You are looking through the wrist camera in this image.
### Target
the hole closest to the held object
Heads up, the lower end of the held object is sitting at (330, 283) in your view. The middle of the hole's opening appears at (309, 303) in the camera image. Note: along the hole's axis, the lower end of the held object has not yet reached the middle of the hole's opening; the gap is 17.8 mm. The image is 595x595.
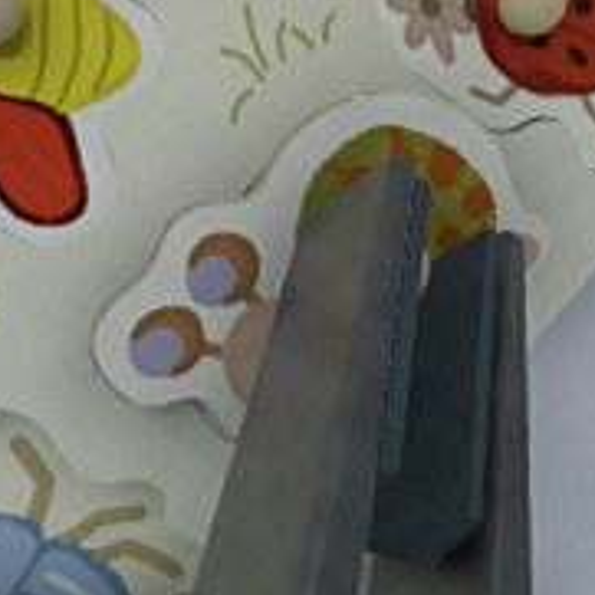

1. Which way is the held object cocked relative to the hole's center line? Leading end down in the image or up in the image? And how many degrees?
21° up
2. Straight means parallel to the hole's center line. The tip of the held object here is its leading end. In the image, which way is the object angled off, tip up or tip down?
Tip up
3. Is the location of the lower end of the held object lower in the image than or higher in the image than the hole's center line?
higher
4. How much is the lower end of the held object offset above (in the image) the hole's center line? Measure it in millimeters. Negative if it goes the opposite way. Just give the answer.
1.3
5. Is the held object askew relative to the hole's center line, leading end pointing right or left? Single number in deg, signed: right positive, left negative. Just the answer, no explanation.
-11
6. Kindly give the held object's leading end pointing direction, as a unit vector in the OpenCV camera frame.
[-0.34, -0.15, 0.93]
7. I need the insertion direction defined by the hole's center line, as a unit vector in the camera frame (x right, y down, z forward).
[-0.17, 0.21, 0.96]
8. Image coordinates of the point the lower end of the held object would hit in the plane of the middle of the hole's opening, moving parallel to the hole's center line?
(309, 296)
